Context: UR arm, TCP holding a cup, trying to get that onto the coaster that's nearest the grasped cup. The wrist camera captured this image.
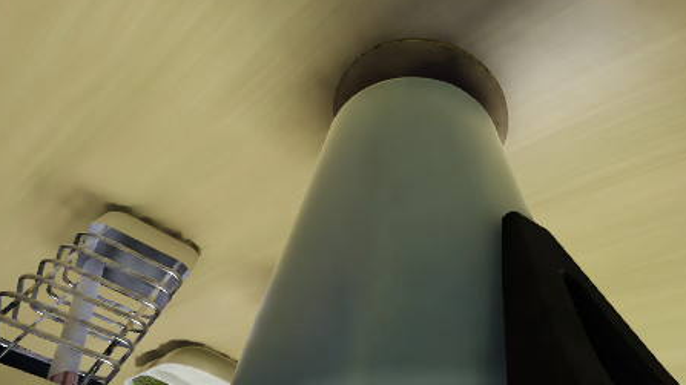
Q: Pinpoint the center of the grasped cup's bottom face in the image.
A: [413, 149]

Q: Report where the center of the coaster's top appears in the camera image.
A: [418, 125]

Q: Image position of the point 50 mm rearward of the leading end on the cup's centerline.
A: [414, 240]

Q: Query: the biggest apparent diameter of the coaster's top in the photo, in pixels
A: 177 px

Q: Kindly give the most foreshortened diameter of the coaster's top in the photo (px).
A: 146 px

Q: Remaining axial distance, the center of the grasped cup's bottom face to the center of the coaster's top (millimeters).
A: 13.1 mm

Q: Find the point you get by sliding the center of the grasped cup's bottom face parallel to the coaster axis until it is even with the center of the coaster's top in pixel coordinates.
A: [417, 133]

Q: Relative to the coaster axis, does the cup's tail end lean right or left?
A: Right

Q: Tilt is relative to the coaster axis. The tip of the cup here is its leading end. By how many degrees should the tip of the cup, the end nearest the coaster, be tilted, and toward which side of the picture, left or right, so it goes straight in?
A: 9° to the right

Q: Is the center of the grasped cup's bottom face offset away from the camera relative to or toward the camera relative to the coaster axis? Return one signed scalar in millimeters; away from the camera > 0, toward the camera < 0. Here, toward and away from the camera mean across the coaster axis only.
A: +5.3

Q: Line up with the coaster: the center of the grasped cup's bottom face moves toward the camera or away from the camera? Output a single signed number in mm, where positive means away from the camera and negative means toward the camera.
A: -5.3

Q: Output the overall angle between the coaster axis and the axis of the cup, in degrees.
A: 9 degrees
